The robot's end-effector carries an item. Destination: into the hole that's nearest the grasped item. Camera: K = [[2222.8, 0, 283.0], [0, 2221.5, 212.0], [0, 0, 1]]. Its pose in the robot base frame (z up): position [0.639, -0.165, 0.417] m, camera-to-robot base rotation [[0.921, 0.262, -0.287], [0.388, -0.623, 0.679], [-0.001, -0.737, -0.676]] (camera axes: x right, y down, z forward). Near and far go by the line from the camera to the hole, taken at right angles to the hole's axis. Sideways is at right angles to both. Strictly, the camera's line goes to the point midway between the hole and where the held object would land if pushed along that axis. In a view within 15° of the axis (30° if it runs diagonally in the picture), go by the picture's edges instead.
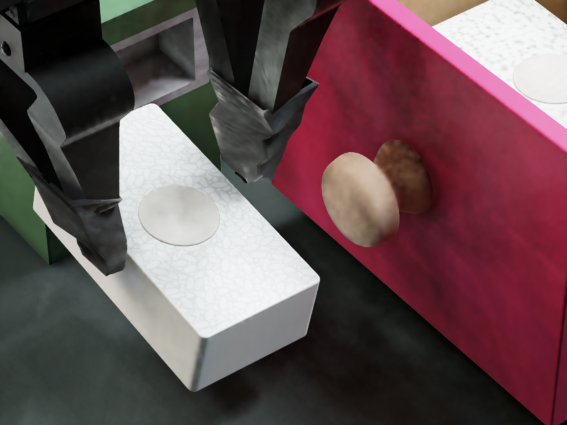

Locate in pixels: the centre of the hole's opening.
[136, 75]
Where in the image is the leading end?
[91, 153]
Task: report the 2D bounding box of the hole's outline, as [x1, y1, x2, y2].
[74, 17, 195, 134]
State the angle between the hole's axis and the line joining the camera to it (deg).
49
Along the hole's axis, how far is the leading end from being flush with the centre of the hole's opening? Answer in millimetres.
13.8 mm
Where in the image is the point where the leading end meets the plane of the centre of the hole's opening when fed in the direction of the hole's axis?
[62, 125]
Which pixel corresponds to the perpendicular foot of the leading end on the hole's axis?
[166, 102]
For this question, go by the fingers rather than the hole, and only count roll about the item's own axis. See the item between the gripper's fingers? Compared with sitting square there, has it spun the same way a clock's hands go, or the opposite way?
It has spun the same way as a clock's hands, by 6°.
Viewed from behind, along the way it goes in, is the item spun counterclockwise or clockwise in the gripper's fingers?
clockwise
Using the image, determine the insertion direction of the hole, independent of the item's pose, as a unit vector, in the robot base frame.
[-0.86, 0.50, 0.00]
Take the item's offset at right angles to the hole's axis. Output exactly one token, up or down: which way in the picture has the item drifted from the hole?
down
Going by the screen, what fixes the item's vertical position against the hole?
Bring it higher
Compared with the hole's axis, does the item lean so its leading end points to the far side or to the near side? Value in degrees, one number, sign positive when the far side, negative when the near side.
-8
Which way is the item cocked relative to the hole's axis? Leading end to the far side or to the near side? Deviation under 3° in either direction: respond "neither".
near side
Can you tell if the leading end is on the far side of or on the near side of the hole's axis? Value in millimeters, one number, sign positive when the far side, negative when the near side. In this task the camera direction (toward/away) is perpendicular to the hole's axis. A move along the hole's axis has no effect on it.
-8.1
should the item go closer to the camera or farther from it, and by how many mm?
farther from the camera, 8.1 mm
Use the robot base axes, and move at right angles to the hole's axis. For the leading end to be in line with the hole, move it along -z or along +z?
+z
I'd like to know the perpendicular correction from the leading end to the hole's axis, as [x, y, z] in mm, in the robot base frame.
[11.8, 20.2, 5.0]
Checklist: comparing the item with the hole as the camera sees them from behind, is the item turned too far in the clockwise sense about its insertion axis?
Yes
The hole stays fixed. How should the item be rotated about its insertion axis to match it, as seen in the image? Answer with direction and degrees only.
counterclockwise 5 degrees
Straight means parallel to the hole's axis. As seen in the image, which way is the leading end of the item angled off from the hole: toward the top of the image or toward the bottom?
top
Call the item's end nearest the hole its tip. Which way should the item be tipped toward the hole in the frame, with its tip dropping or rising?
dropping
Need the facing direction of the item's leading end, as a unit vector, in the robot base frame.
[-0.86, 0.48, 0.15]
